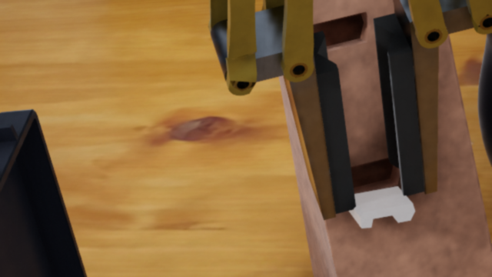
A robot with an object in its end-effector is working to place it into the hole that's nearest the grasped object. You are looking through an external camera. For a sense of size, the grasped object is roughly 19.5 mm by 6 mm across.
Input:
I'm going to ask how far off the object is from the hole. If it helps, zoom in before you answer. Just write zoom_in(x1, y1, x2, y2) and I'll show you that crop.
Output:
zoom_in(310, 100, 430, 220)
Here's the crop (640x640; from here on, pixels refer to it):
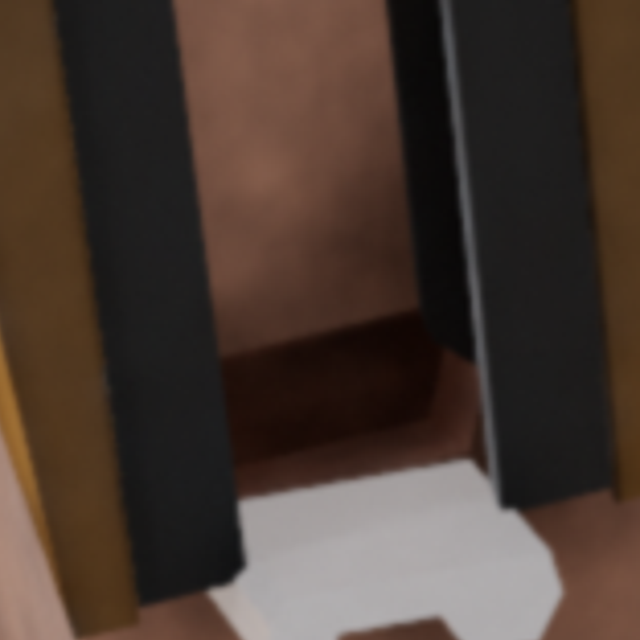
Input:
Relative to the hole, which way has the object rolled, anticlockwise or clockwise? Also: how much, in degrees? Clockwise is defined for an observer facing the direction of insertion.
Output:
clockwise, 4°
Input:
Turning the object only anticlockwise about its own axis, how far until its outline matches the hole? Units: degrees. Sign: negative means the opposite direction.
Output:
+4
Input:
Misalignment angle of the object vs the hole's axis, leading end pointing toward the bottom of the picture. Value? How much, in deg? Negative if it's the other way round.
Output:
-5
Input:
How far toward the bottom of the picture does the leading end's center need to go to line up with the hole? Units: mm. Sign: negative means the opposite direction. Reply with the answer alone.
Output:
-5.7
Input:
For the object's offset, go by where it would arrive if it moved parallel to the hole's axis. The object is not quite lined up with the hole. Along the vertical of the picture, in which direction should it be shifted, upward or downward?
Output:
Upward
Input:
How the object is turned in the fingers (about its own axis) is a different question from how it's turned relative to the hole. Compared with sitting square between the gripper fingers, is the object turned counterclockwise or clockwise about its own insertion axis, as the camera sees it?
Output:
Clockwise
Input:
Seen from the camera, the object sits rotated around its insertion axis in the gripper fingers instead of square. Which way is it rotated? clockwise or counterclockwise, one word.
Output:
clockwise
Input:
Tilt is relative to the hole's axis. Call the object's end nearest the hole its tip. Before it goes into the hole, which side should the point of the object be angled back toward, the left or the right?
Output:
It should be angled back toward the right.
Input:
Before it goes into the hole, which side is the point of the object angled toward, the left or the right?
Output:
It's angled toward the left.
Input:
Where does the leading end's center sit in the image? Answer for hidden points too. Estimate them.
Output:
(341,525)
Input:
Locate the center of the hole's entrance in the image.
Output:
(316,413)
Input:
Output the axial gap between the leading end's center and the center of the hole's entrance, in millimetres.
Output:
10.2 mm
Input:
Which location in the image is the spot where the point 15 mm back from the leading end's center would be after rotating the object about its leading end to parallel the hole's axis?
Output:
(386,570)
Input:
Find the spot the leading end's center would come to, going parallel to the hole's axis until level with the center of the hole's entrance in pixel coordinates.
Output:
(311,496)
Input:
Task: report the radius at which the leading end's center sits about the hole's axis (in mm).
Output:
5.7 mm
